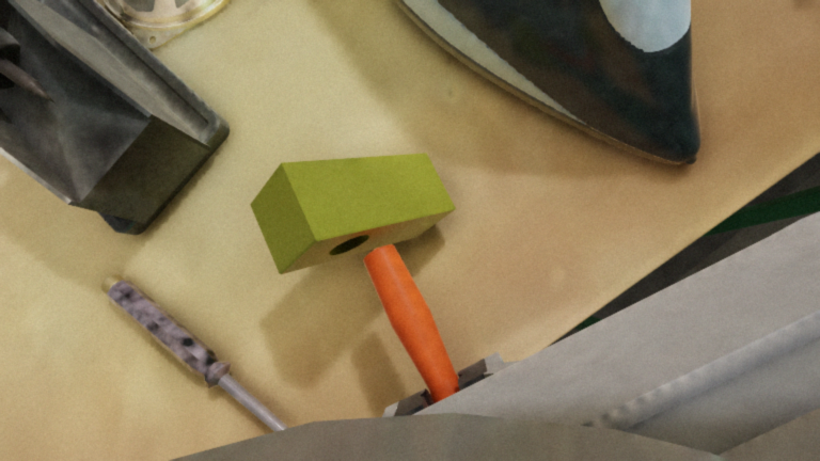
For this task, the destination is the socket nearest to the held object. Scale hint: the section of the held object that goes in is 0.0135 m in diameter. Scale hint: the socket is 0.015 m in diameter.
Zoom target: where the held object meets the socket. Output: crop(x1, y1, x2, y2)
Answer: crop(310, 180, 510, 380)
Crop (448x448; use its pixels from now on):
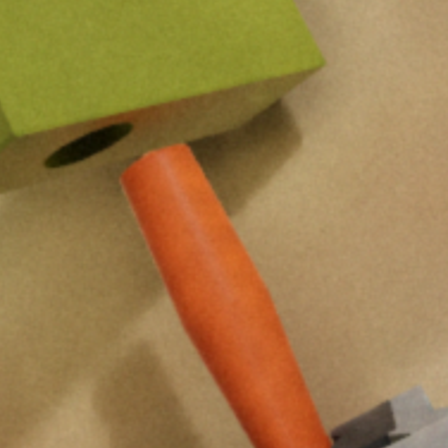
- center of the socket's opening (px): [88, 145]
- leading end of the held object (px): [148, 151]
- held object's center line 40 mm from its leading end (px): [266, 391]
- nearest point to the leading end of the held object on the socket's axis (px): [101, 172]
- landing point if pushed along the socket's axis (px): [135, 125]

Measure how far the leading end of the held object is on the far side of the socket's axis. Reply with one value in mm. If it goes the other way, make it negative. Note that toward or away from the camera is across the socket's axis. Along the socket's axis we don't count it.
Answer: 1.3

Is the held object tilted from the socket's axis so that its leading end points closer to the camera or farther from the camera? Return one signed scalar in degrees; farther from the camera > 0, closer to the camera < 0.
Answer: 3.0

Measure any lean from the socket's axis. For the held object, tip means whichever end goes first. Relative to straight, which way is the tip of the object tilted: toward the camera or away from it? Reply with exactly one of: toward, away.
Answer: away
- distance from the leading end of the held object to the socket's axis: 8.0 mm
